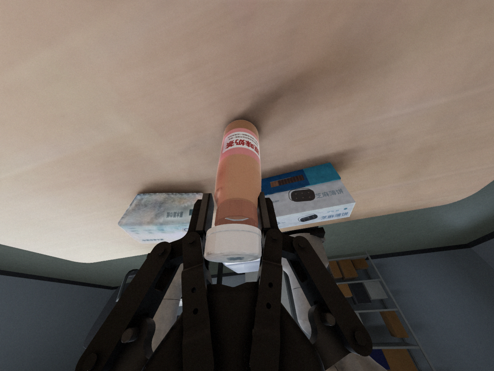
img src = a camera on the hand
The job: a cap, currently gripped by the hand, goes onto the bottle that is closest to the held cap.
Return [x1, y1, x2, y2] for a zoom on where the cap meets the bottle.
[180, 160, 280, 260]
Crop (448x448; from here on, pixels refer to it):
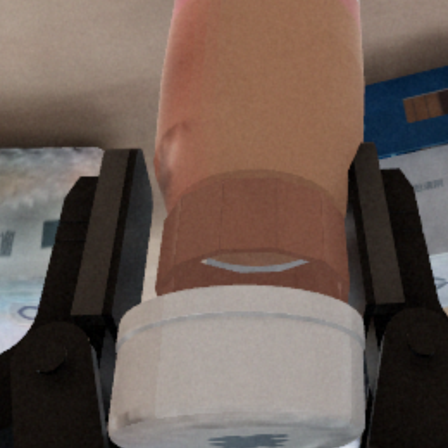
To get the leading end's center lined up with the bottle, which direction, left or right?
right
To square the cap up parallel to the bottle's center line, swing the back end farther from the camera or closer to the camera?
closer
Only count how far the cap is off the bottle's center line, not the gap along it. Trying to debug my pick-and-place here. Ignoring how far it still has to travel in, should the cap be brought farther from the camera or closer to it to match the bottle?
Farther
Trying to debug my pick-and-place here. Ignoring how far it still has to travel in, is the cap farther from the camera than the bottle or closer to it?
Closer
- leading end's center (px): (243, 328)
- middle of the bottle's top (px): (253, 299)
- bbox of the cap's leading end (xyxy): [119, 283, 363, 361]
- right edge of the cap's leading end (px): (362, 327)
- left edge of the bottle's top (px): (154, 300)
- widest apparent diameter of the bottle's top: 195 px
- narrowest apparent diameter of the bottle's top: 92 px
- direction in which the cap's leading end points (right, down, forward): [-0.03, -0.81, 0.58]
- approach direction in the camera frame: [-0.04, -0.73, 0.68]
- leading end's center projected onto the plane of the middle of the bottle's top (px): (243, 292)
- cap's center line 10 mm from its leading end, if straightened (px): (241, 389)
